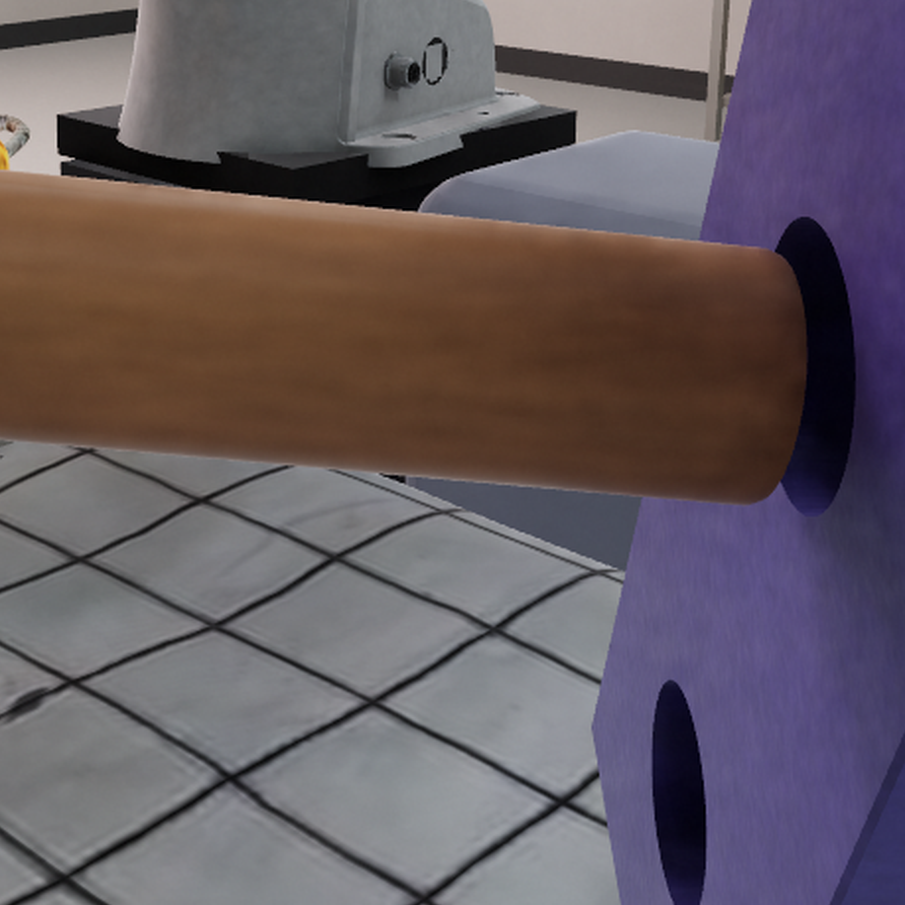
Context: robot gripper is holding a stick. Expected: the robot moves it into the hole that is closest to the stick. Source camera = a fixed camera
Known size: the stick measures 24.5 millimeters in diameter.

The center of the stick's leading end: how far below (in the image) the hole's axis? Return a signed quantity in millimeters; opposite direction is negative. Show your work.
Leading end at (765, 377), hole at (803, 365)
Gap along the axis ≈ 4.3 mm
Pushed straight in, it lands at (809, 377)
Its miss has a component of 11.1 px toward the bottom of the picture
Scale that way ≈ 10.47 px/mm
Offset = 11.1 / 10.47 = 1.1 mm
Final answer: +1.1

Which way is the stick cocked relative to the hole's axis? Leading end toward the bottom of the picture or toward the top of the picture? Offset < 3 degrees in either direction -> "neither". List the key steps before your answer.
Leading end at (765, 377)
50 mm back along its center line: (241, 327)
If it were straight, that would be at (238, 380)
The difference has a component of 52.7 px toward the top of the picture
At about 10.78 px/mm, that's 52.7 / 10.78 = 4.9 mm
Its back end leans asin(4.9 / 50) = 6° that way, so its leading end points toward the bottom of the picture
Final answer: Down

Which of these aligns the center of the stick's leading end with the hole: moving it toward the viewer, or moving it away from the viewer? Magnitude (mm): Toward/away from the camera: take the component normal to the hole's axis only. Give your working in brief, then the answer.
Leading end at (765, 377), hole at (803, 365)
Gap along the axis ≈ 4.3 mm
Pushed straight in, it lands at (809, 377)
Its miss has a component of 5.7 px toward the viewer
Scale that way ≈ 3.29 px/mm
Offset = 5.7 / 3.29 = 1.7 mm
Final answer: 1.7 mm away

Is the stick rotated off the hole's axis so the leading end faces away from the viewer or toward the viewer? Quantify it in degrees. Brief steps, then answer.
If it were straight, the stick would be seen about 74° from end-on
It's seen about 71° from end-on
Its back end leans 74 - 71 = 3° toward the viewer, so its leading end points away from the viewer
Final answer: 3 degrees away
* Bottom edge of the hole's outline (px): (808, 516)
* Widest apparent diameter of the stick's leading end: 257 px
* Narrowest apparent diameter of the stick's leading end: 87 px
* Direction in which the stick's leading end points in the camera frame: [0.99, 0.10, 0.09]
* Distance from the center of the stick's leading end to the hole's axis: 2.0 mm
